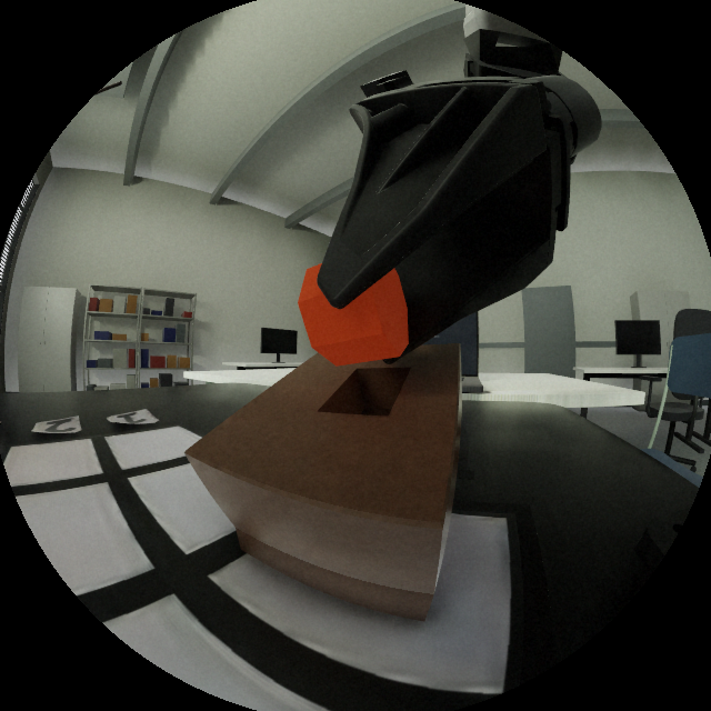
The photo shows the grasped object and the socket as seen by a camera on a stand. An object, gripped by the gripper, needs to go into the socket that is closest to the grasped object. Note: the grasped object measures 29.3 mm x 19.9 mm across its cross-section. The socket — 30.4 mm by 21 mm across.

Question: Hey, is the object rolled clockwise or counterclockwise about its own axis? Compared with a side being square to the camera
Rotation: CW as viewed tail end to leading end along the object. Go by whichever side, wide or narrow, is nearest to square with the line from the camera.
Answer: clockwise
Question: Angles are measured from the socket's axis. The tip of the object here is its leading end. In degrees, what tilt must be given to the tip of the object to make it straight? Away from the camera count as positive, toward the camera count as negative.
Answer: +4°
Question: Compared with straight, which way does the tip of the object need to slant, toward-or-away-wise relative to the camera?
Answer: Away from the camera
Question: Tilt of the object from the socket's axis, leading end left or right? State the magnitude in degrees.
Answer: right, 5°
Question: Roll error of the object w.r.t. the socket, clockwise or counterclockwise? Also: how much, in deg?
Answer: 0°
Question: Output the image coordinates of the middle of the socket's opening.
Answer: [369, 387]
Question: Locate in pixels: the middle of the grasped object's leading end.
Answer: [373, 354]
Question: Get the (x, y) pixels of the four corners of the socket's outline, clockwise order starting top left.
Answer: [356, 368], [411, 367], [388, 416], [316, 411]
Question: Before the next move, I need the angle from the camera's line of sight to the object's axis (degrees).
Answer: 75°
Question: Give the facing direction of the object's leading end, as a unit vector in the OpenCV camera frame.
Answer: [0.27, 0.93, 0.24]
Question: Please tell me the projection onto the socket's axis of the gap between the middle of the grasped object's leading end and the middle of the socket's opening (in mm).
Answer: 11 mm
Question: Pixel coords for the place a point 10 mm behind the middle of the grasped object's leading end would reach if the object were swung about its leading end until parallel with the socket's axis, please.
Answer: [367, 321]
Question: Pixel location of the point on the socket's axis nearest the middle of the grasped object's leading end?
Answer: [363, 356]
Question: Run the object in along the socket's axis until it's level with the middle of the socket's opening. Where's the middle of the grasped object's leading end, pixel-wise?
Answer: [378, 386]
